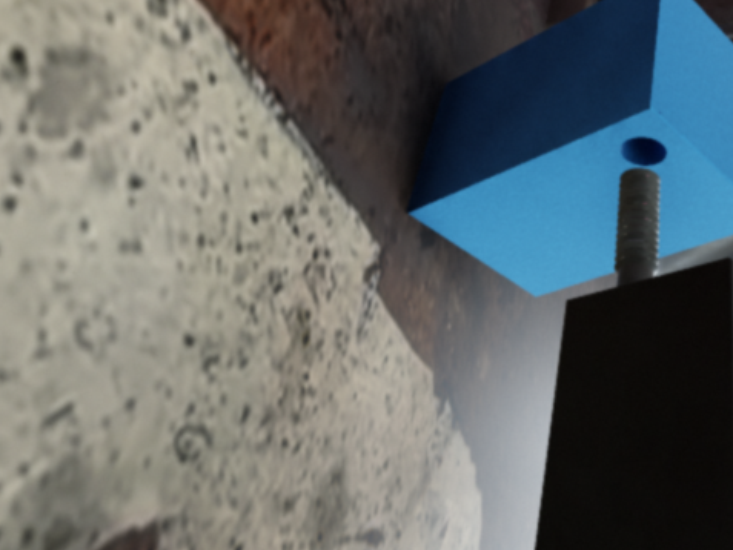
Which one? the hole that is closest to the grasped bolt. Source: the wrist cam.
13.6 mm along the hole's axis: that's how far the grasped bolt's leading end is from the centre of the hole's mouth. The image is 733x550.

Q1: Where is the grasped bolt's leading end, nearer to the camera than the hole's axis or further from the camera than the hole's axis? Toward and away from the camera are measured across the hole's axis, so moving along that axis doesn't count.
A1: Nearer
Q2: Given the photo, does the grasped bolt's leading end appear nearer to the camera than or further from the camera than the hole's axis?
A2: Nearer
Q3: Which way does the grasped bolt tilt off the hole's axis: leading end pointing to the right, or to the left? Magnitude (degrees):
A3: Left, 2°
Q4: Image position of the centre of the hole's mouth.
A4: (643, 151)
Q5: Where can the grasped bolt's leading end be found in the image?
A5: (639, 180)
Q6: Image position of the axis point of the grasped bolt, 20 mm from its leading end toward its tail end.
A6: (636, 272)
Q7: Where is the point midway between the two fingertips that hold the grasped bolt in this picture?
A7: (690, 327)
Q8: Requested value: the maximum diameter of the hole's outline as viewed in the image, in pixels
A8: 47 px
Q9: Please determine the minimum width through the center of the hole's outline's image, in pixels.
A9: 29 px
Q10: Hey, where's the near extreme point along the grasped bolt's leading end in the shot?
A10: (641, 167)
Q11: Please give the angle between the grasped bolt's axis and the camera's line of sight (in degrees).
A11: 53°
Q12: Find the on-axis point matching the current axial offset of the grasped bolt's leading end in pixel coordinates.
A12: (638, 205)
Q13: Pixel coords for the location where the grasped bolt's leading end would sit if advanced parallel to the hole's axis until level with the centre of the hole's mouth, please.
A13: (645, 125)
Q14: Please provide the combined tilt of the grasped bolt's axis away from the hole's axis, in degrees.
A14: 3°
